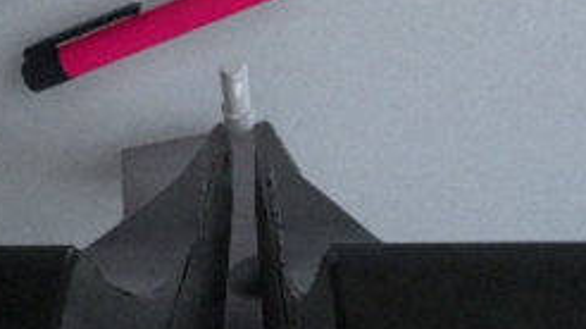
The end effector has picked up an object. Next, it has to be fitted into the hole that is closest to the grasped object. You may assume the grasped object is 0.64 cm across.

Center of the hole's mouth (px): (259, 276)
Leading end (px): (240, 134)
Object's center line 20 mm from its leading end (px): (233, 73)
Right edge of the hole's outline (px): (286, 272)
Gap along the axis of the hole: 2.96 cm
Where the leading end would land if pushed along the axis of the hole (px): (256, 251)
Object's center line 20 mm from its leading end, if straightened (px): (228, 46)

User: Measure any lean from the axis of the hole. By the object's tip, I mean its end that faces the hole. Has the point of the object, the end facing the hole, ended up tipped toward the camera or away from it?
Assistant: Away from it

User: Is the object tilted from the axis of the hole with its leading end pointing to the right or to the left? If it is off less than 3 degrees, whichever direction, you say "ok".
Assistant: ok

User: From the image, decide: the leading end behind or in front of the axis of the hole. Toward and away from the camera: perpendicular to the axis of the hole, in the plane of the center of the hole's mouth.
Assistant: Behind

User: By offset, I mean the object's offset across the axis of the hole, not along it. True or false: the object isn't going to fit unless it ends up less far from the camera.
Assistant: True
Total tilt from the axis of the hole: 26 degrees
